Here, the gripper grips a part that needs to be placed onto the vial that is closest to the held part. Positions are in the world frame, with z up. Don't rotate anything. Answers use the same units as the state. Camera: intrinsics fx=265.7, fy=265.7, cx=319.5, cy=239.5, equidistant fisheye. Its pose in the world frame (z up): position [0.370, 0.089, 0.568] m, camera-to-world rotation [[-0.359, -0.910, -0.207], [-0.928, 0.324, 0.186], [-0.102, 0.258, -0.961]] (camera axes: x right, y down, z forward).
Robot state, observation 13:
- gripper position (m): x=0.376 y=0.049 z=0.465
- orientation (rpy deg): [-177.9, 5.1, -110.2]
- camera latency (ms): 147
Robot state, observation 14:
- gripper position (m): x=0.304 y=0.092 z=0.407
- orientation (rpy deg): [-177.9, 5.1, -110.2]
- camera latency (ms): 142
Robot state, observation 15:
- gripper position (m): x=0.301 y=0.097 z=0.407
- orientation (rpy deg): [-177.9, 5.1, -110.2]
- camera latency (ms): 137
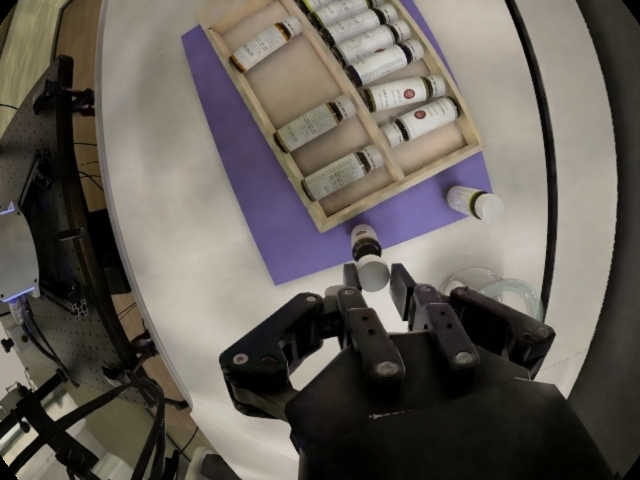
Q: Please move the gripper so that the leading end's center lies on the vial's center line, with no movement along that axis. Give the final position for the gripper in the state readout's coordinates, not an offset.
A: x=0.301 y=0.097 z=0.407
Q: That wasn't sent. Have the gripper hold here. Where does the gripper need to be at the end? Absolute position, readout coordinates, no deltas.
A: x=0.301 y=0.097 z=0.407
